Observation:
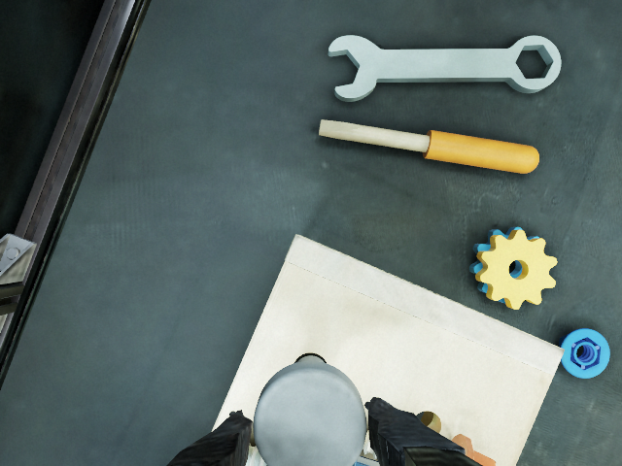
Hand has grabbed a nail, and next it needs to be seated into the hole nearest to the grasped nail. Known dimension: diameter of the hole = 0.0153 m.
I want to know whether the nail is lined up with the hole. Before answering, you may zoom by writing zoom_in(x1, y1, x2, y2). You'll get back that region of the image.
zoom_in(260, 320, 380, 440)
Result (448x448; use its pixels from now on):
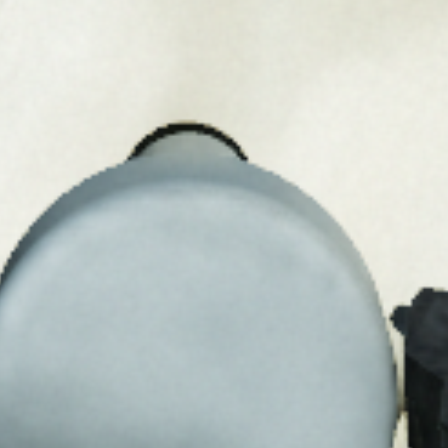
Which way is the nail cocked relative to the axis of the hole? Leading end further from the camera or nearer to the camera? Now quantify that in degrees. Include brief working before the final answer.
If it were straight, the nail would be seen about 18° from end-on
It's seen about 16° from end-on
Its rear end leans 18 - 16 = 2° nearer to the camera, so its leading end points further from the camera
Answer: 2 degrees further
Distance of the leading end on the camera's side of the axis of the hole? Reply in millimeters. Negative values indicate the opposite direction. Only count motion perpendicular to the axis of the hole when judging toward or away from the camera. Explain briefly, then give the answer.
Leading end at x=188, y=196, hole at x=187, y=189
Gap along the axis ≈ 7.7 mm
Pushed straight in, it lands at x=187, y=175
Its miss has a component of 14.5 px nearer to the camera
Scale that way ≈ 8.82 px/mm
Offset = 14.5 / 8.82 = 1.6 mm
Answer: 1.6
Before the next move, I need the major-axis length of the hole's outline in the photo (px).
136
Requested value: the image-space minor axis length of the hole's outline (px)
133
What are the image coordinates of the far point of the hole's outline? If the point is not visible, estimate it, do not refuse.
x=188, y=257
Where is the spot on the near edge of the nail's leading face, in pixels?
x=187, y=131
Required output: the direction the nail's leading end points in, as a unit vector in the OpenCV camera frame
[0.00, 0.04, 1.00]
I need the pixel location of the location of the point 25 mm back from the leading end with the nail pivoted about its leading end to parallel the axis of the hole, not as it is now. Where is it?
x=190, y=282
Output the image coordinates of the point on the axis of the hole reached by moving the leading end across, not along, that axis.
x=187, y=211
